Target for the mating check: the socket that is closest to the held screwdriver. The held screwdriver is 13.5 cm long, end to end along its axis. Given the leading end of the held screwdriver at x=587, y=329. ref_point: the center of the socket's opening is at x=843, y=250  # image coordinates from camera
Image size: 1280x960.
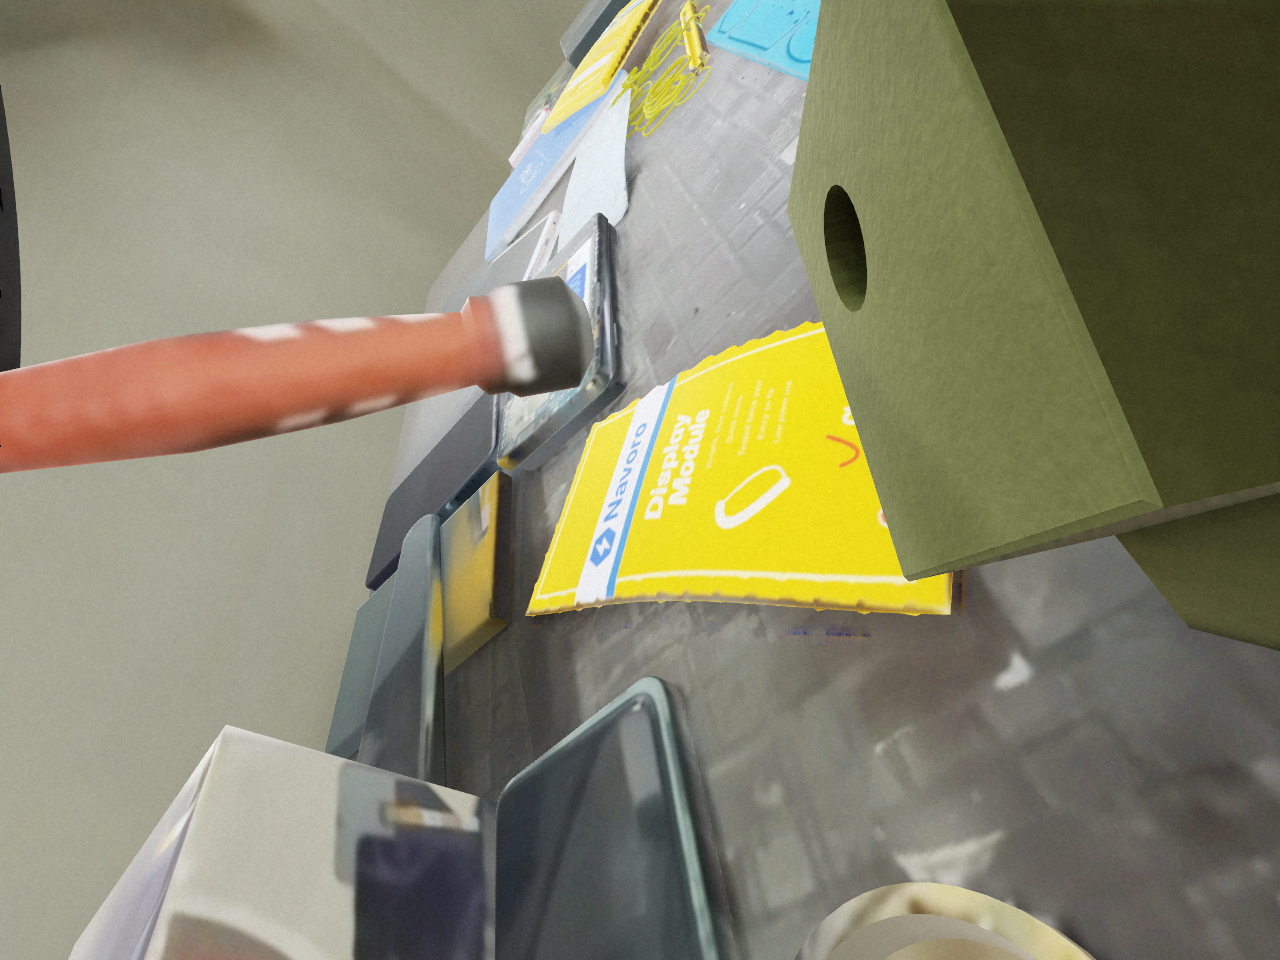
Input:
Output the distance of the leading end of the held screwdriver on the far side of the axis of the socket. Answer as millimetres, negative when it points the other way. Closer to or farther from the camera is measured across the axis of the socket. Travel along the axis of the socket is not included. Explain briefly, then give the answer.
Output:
Leading end at x=587, y=329, socket at x=843, y=250
Gap along the axis ≈ 34.7 mm
Pushed straight in, it lands at x=835, y=266
Its miss has a component of 10.6 px further from the camera
Scale that way ≈ 2.33 px/mm
Offset = 10.6 / 2.33 = 4.5 mm
So: 4.5
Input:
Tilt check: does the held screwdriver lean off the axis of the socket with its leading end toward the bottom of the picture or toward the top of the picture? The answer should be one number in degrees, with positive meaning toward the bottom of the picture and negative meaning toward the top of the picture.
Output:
5
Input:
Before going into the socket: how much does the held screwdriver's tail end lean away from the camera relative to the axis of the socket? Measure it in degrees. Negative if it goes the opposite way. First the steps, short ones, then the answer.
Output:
If it were straight, the held screwdriver would be seen about 95° from end-on
It's seen about 81° from end-on
Its tail end leans 95 - 81 = 14° nearer to the camera, so its leading end points further from the camera
So: -14
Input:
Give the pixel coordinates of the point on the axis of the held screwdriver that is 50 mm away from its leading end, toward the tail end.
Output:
x=191, y=391
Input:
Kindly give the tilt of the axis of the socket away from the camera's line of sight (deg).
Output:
73 deg
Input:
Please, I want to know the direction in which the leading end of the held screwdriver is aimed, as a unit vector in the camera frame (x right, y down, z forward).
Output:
[0.96, -0.20, 0.19]
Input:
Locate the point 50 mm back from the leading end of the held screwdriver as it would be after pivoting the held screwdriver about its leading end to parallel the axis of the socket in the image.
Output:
x=247, y=416
